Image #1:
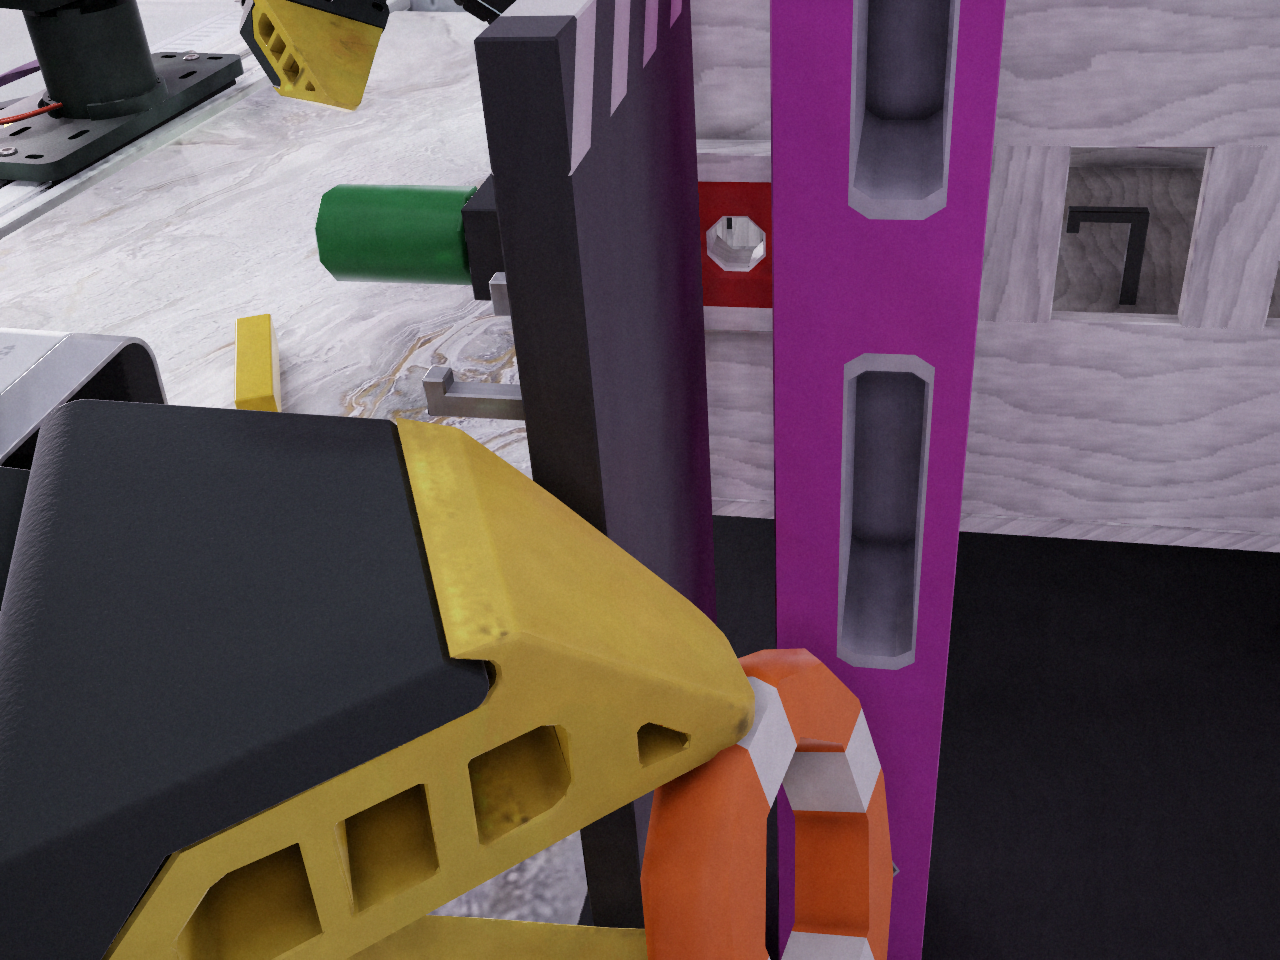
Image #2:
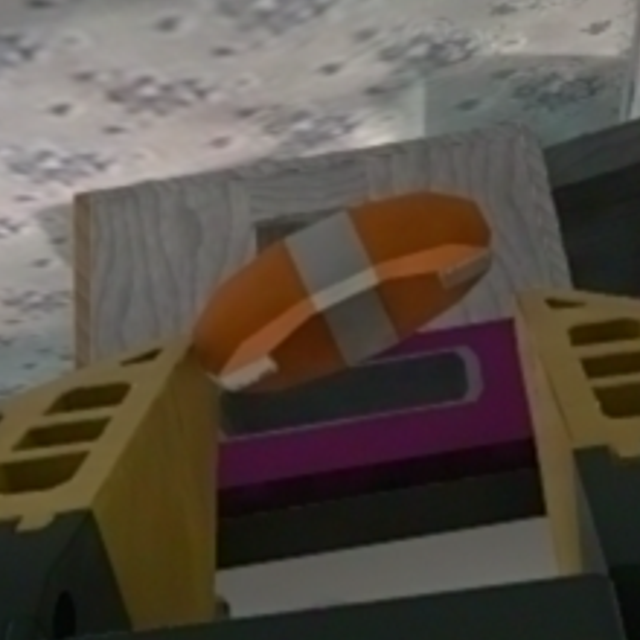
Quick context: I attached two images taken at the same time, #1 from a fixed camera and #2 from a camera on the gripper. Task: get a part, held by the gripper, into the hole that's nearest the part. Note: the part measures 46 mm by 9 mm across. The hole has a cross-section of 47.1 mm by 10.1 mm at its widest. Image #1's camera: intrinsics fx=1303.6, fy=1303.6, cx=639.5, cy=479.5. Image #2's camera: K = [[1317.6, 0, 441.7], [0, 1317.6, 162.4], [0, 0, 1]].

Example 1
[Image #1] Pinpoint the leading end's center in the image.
(838,728)
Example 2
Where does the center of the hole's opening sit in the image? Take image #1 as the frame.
(881,524)
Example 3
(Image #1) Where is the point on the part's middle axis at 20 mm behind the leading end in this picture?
(790,854)
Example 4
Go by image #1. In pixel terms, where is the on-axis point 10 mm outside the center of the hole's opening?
(878,569)
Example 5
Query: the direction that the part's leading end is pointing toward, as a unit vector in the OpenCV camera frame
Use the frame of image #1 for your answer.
[0.38, -0.52, 0.76]
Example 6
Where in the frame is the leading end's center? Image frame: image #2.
(363,332)
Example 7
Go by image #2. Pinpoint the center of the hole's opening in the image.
(342,393)
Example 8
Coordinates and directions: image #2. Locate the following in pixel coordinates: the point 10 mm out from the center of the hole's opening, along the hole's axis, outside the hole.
(335,372)
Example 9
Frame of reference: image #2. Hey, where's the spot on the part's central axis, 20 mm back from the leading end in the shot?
(349,300)
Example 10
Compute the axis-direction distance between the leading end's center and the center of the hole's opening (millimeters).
32
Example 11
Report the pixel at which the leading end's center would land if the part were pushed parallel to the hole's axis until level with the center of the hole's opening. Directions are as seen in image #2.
(383,405)
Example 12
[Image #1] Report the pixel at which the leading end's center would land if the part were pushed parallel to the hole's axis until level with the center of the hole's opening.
(853,565)
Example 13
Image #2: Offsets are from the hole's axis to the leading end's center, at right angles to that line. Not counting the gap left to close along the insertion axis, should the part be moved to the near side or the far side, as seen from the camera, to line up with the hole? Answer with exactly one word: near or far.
far
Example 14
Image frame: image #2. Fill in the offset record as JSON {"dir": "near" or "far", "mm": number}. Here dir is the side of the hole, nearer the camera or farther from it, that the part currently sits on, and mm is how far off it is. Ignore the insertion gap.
{"dir": "near", "mm": 5}
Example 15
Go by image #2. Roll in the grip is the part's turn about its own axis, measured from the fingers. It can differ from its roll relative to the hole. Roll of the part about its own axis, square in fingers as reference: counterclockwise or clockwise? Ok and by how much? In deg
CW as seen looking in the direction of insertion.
19.0° counterclockwise
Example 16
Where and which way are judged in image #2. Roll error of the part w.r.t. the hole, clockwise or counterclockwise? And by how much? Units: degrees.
16.8° counterclockwise
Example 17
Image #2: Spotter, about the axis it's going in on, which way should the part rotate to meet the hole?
Clockwise
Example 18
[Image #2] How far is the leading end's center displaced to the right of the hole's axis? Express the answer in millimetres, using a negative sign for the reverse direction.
7
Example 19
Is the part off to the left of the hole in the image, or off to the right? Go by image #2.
It's off to the right.
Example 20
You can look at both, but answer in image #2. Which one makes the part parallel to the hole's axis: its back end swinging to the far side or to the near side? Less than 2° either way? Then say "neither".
far side
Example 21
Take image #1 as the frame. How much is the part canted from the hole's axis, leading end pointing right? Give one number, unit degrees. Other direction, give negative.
11.1
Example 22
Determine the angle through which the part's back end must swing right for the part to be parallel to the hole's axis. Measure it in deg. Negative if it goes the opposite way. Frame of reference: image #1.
11.1
